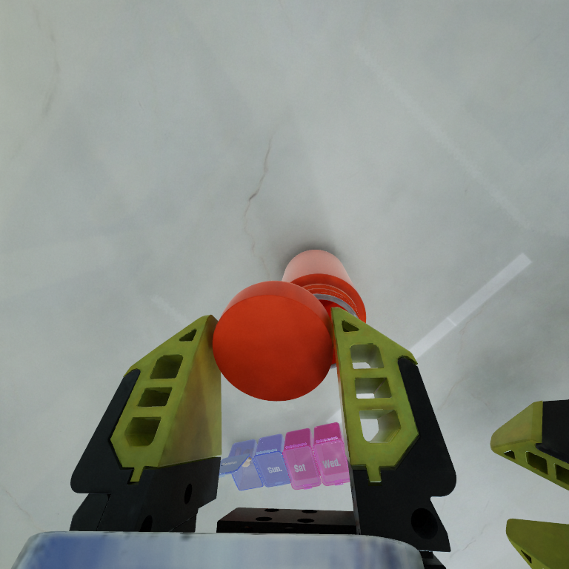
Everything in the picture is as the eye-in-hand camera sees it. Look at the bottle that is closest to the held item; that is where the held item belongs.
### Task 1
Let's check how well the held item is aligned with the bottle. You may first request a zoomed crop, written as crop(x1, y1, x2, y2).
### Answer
crop(140, 150, 420, 430)
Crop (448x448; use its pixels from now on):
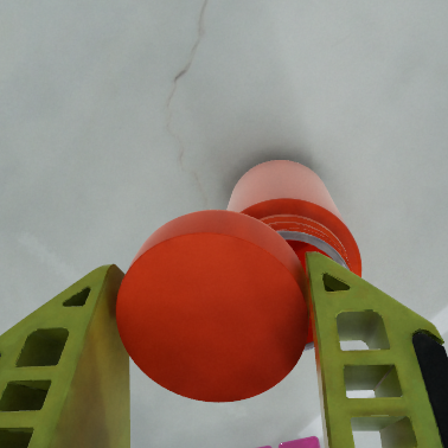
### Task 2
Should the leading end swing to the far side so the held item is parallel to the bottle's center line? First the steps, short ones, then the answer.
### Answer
If it were straight, the held item would be seen about 25° from end-on
It's seen about 29° from end-on
Its back end leans 29 - 25 = 4° to the far side, so its leading end points to the near side
=> Yes
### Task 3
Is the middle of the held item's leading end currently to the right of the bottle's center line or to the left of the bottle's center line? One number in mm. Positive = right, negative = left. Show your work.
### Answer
Leading end at (218, 289), bottle at (286, 295)
Gap along the axis ≈ 8.3 mm
Pushed straight on, it lands at (221, 278)
Its miss has a component of 66.0 px left
Scale that way ≈ 3.22 px/mm
Offset = 66.0 / 3.22 = 20.5 mm
=> -20.5
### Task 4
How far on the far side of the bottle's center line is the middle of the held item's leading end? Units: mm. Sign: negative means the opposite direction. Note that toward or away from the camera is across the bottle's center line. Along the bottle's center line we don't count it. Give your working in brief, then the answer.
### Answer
Leading end at (218, 289), bottle at (286, 295)
Gap along the axis ≈ 8.3 mm
Pushed straight on, it lands at (221, 278)
Its miss has a component of 11.1 px to the near side
Scale that way ≈ 2.96 px/mm
Offset = 11.1 / 2.96 = 3.8 mm
=> -3.8
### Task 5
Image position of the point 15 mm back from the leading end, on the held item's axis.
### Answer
(212, 316)
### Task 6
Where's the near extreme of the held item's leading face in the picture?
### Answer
(222, 209)
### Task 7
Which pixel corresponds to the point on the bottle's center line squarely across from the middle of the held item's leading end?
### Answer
(287, 307)
